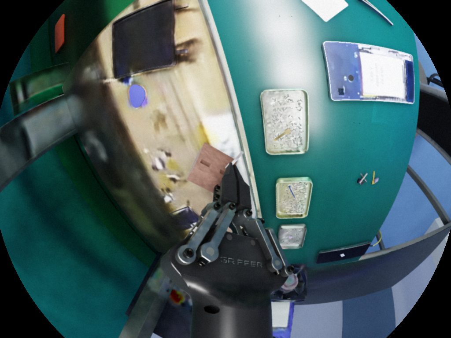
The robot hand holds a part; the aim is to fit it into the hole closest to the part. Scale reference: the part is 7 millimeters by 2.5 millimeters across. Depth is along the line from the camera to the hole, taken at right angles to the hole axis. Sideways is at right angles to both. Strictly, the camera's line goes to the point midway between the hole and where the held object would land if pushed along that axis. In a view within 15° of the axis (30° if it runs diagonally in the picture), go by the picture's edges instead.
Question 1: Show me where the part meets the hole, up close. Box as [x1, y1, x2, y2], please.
[180, 120, 280, 220]
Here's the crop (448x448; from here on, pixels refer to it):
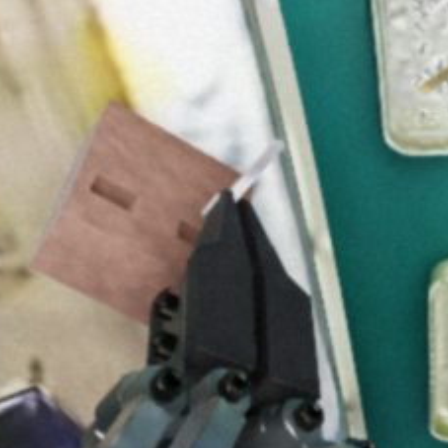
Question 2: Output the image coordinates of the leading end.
[213, 219]
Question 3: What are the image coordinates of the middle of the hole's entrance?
[197, 238]
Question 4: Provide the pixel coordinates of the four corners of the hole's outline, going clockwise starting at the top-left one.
[180, 219], [218, 240], [215, 258], [176, 237]
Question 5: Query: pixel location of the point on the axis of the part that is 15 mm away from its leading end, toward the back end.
[247, 180]
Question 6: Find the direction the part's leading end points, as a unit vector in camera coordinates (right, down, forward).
[-0.54, 0.63, 0.56]
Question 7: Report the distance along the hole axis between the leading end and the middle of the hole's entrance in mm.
3.8 mm
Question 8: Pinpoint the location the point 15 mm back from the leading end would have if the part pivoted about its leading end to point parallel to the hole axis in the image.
[246, 181]
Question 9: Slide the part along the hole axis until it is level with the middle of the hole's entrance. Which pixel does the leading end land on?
[206, 228]
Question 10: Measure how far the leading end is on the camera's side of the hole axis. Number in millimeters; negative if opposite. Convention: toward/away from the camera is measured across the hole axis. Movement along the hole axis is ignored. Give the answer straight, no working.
-5.4
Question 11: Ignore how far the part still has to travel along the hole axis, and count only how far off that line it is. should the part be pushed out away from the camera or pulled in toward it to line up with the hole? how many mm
pulled in toward the camera, 5.4 mm
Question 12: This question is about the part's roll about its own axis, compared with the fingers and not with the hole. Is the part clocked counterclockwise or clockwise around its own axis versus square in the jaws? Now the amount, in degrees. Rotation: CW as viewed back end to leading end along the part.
Hard to tell from this view: probably between 8° clockwise and 20° counterclockwise. A closer look or another angle would help.
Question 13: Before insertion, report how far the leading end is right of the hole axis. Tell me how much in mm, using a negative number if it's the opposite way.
0.0
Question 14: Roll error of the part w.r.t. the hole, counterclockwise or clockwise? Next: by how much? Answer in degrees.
Hard to tell from this view: somewhere between 4° clockwise and 23° counterclockwise. I'd look again from closer, or from another side.
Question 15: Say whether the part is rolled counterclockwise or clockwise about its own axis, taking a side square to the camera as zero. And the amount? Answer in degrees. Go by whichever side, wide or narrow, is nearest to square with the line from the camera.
Unclear from this view: probably between 7° counterclockwise and 35° counterclockwise. A closer look or another angle would help.
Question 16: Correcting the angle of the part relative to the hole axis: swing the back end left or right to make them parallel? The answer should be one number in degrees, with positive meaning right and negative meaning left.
-1
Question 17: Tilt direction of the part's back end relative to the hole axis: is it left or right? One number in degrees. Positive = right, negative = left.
+1
